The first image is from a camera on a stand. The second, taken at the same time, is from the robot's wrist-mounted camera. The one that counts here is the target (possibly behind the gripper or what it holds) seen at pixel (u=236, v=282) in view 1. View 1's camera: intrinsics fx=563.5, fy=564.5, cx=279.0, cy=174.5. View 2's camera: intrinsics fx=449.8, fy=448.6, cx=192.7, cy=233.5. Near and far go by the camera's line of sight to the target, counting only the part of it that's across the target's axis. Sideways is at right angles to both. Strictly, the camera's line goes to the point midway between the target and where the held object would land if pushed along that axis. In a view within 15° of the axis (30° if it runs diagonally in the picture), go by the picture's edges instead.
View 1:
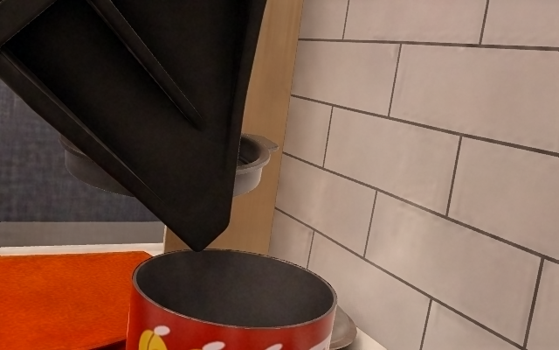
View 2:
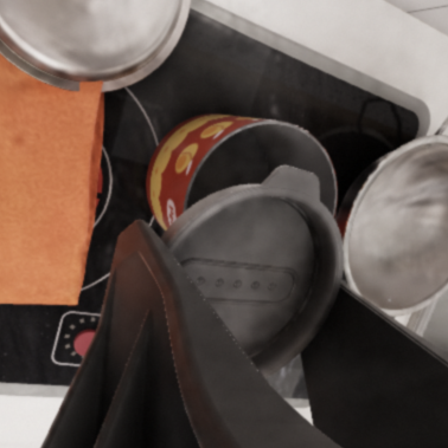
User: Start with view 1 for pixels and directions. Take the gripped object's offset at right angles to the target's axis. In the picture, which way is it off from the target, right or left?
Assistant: left
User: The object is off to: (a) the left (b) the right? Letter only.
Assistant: a
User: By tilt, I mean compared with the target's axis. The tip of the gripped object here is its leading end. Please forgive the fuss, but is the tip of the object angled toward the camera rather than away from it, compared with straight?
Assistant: No
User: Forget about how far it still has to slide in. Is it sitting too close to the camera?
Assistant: No
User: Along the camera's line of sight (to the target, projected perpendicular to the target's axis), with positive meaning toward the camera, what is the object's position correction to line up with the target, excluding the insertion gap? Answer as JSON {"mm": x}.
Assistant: {"mm": 12}
